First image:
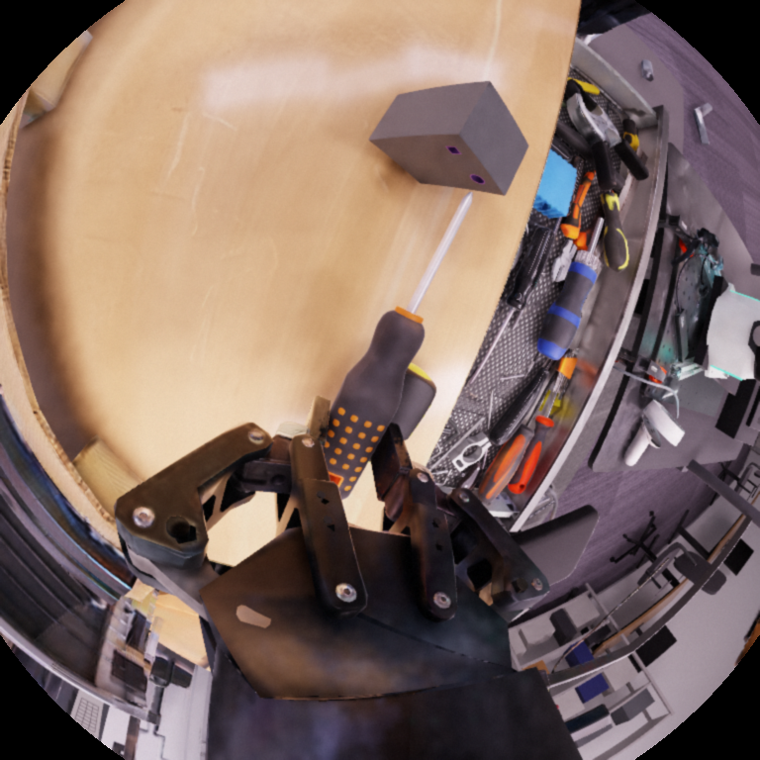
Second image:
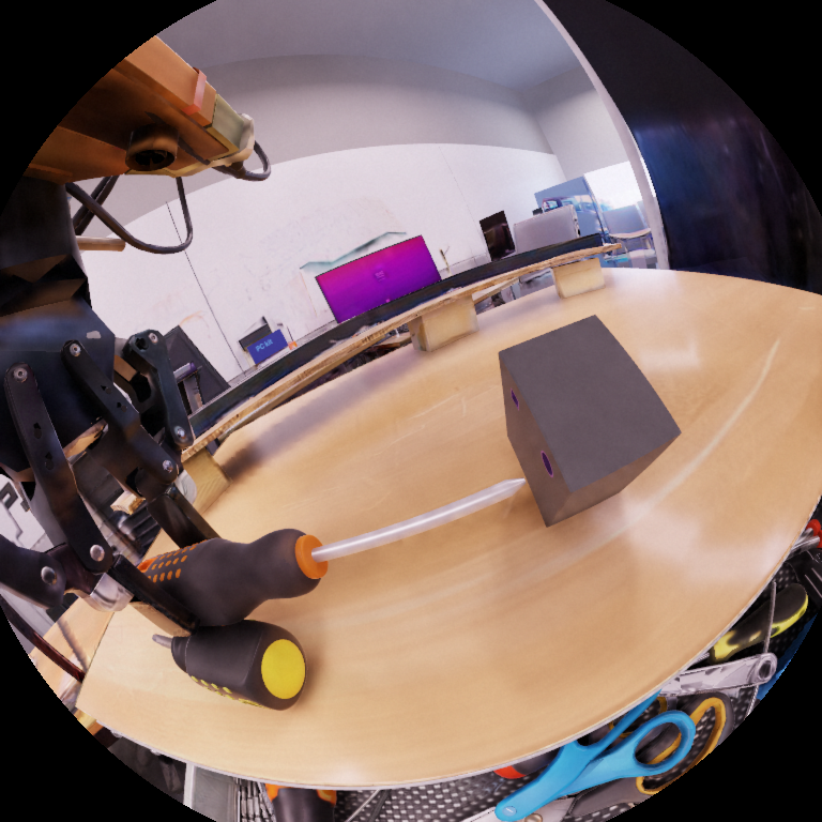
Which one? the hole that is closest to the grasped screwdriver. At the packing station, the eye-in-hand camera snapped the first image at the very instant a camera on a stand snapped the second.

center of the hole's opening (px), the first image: [477, 179]
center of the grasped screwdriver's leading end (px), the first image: [471, 192]
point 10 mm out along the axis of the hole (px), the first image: [468, 196]
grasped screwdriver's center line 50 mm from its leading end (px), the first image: [422, 288]
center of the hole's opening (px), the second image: [547, 463]
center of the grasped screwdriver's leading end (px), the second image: [524, 480]
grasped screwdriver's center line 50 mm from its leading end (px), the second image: [349, 547]
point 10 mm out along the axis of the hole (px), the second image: [510, 479]
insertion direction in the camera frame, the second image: [0.92, -0.37, -0.13]
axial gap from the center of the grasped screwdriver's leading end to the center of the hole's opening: 0.7 cm
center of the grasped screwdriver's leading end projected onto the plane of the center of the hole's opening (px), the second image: [548, 470]
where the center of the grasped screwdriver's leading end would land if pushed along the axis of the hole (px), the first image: [477, 180]
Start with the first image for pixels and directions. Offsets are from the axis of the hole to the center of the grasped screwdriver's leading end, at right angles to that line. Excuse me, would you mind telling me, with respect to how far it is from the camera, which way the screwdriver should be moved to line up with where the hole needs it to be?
Nearer the camera
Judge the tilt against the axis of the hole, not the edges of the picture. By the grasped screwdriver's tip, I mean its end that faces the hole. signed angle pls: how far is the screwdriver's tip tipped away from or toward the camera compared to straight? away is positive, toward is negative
-2°
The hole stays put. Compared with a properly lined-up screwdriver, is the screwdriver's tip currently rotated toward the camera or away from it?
The tip is rotated 2° toward the camera.
